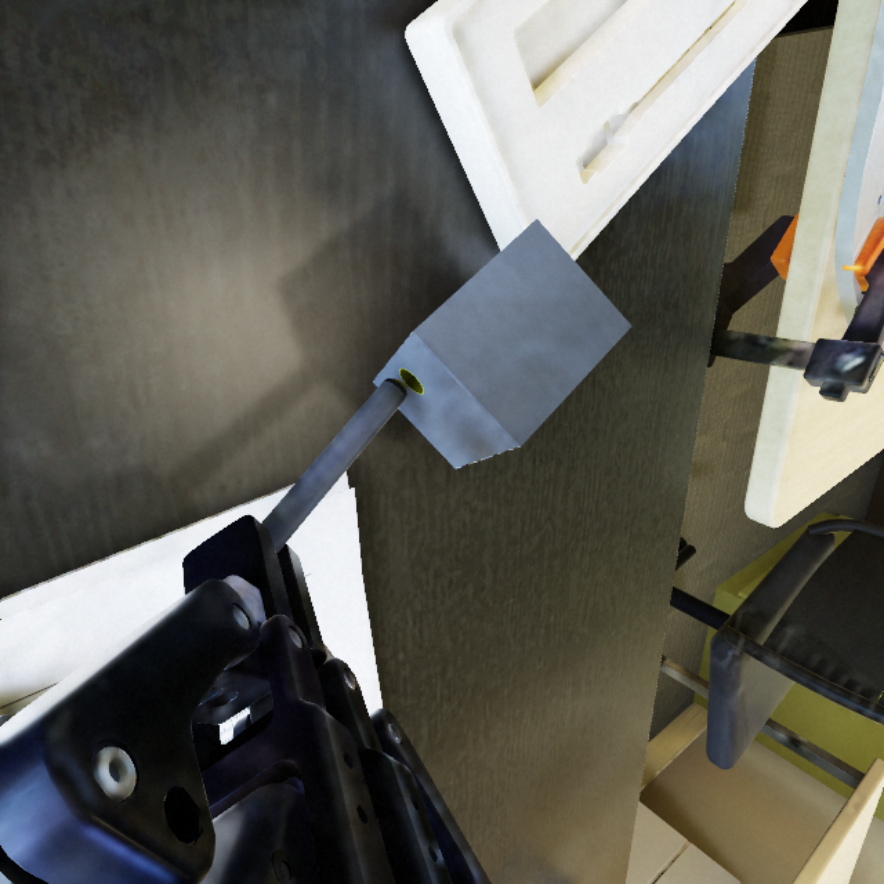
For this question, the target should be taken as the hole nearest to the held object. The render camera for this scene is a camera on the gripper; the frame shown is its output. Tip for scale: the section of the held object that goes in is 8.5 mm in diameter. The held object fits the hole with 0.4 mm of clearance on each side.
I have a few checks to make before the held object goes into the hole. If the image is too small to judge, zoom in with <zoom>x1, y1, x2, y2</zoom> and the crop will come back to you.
<zoom>320, 330, 460, 470</zoom>
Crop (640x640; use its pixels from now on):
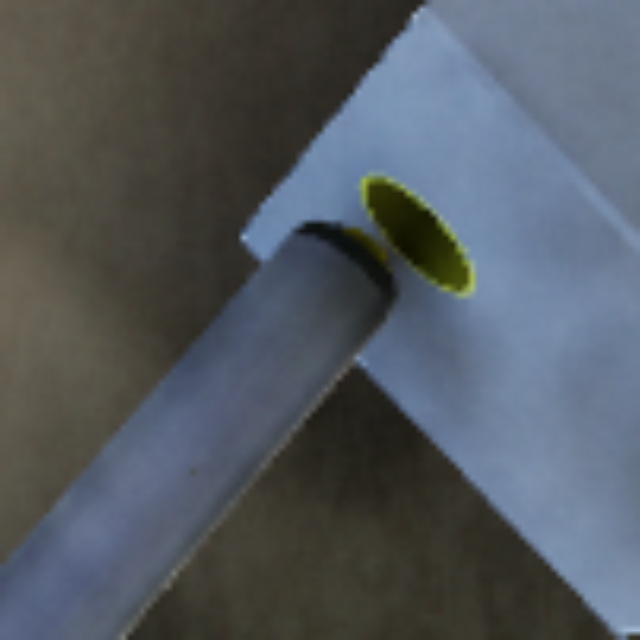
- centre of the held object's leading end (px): (368, 241)
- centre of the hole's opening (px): (417, 235)
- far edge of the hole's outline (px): (399, 252)
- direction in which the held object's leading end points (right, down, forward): [0.56, -0.73, 0.39]
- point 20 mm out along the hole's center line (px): (199, 441)
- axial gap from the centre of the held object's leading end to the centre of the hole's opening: 1.8 mm
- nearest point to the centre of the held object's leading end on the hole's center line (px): (398, 253)
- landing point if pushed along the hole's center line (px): (387, 223)
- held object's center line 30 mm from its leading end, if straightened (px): (36, 554)
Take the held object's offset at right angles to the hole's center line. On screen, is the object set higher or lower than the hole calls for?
higher
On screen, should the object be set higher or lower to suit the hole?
lower
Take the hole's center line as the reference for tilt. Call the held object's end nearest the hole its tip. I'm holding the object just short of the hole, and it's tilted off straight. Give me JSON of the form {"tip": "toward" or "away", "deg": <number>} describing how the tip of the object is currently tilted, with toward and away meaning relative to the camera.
{"tip": "away", "deg": 5}
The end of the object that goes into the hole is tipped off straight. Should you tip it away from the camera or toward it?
toward
